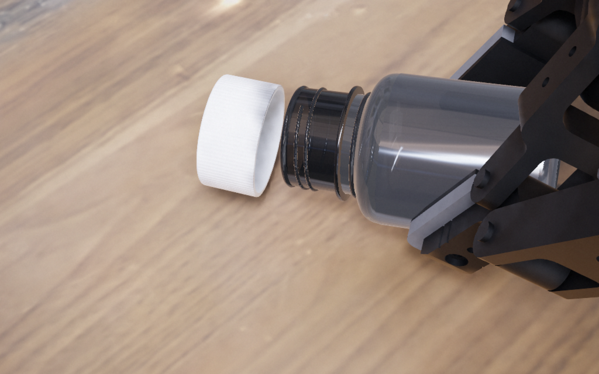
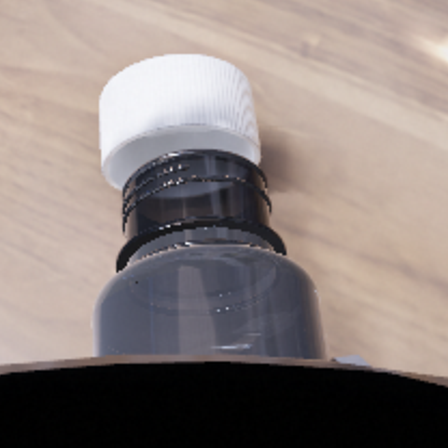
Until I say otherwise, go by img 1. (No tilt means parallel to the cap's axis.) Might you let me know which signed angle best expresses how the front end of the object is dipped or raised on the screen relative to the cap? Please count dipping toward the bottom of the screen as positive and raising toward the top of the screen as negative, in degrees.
+4°

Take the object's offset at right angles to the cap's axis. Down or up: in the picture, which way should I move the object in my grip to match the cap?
down

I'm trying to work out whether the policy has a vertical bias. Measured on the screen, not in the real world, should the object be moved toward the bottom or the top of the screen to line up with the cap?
Bottom

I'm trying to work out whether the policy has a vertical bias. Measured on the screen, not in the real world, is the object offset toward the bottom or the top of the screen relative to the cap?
Top

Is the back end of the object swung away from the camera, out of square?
No

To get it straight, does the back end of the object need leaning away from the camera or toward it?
Away from the camera

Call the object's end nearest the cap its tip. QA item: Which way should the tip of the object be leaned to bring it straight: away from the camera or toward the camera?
The tip should be leaned 7° toward the camera.
